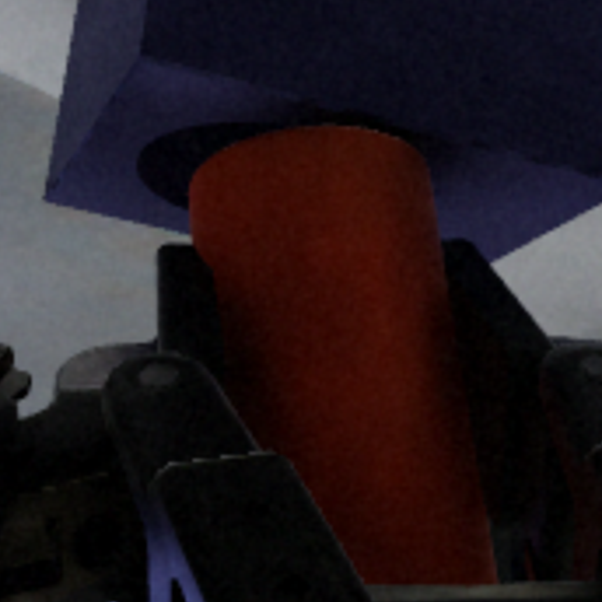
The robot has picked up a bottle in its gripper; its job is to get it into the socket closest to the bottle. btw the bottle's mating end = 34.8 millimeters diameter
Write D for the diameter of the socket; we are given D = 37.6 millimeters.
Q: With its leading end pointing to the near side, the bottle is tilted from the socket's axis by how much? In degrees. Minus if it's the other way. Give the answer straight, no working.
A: -1

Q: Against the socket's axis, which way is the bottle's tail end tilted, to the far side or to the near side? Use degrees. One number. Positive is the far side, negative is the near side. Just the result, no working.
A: -1

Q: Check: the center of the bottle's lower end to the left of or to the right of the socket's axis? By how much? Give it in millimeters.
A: 7 mm right

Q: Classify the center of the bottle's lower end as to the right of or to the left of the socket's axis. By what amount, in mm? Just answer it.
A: 7 mm right

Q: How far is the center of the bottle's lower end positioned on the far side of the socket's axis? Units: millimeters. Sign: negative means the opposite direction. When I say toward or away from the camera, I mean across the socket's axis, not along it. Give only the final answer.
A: -7

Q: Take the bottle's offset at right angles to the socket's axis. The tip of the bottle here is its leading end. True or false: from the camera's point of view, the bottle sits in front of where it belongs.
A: True

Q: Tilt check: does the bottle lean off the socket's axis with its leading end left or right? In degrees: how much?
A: 8 degrees left

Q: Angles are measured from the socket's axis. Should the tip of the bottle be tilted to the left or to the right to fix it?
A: The tip should be tilted to the right.
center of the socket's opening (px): (257, 178)
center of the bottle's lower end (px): (306, 177)
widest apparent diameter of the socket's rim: 247 px
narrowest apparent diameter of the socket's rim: 102 px
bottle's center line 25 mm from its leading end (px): (325, 346)
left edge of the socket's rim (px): (136, 169)
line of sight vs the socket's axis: 66 degrees
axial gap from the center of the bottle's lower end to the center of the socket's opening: 3 mm
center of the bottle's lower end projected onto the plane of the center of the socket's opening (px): (307, 161)
